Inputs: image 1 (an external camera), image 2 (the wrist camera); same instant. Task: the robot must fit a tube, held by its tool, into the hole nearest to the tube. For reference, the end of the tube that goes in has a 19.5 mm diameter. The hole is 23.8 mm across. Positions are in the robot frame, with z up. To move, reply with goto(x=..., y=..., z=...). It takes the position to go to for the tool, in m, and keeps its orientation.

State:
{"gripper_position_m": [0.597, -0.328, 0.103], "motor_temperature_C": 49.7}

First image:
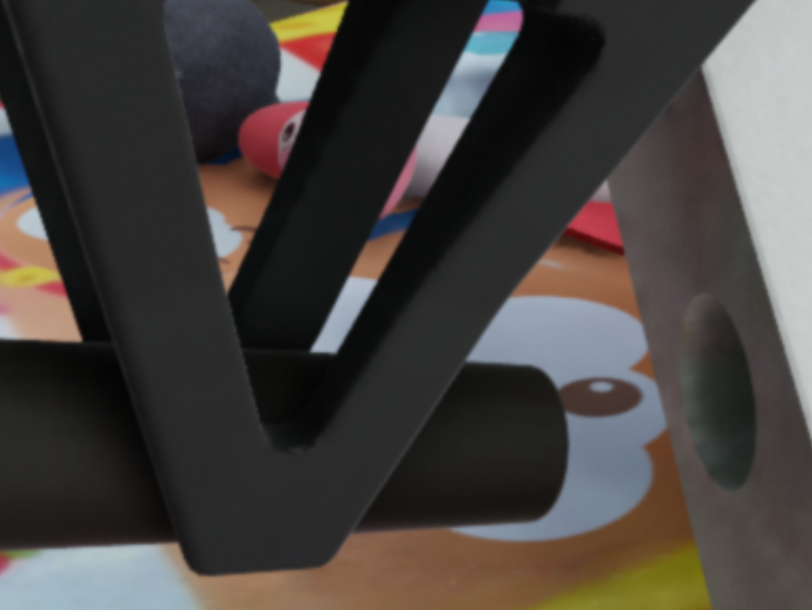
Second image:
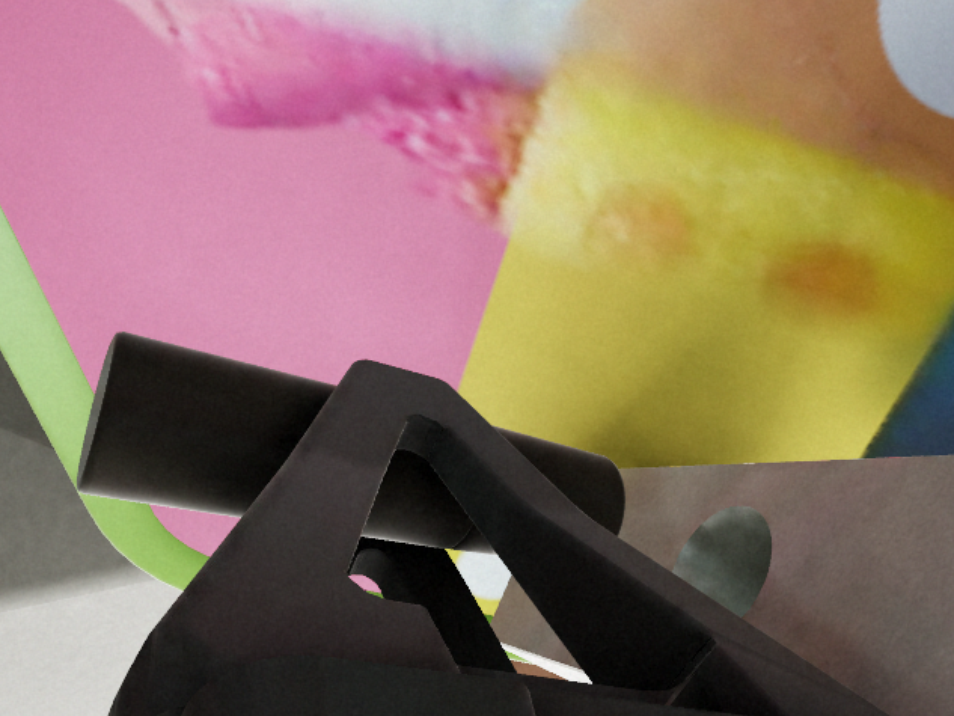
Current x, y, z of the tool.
[0.597, -0.328, 0.103]
